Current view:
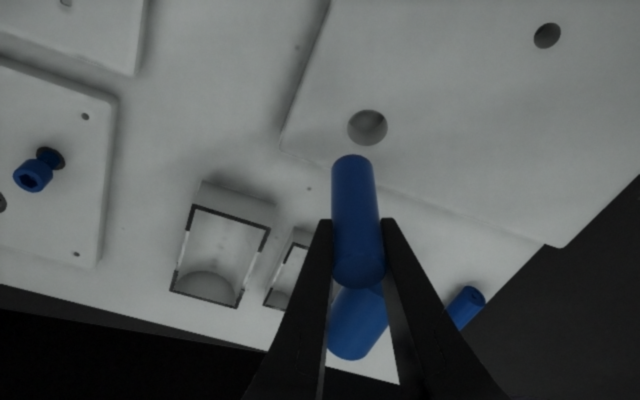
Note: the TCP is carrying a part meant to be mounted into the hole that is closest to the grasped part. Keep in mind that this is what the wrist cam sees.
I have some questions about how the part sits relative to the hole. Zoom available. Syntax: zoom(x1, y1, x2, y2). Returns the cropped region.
zoom(220, 50, 480, 310)
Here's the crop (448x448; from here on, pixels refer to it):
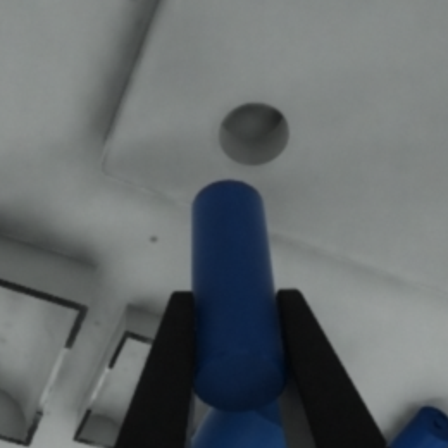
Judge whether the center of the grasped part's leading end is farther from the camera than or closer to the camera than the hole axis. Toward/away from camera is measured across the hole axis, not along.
farther
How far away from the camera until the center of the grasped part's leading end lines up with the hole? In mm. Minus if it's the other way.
-4.1
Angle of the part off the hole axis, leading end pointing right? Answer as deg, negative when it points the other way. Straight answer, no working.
-1
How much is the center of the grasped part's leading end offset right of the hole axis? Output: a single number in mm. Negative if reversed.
-7.1
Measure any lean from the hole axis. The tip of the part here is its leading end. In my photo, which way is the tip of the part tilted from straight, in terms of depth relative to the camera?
Toward the camera
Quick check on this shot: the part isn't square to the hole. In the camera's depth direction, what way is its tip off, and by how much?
Toward the camera, 3°
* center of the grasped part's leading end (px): (227, 208)
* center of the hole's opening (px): (253, 135)
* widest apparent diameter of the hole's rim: 70 px
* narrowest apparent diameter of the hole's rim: 61 px
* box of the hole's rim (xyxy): [218, 103, 288, 165]
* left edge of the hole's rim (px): (218, 138)
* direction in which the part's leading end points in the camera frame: [0.01, -0.64, 0.77]
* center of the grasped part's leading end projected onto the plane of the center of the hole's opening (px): (225, 152)
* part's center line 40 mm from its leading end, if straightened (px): (232, 333)
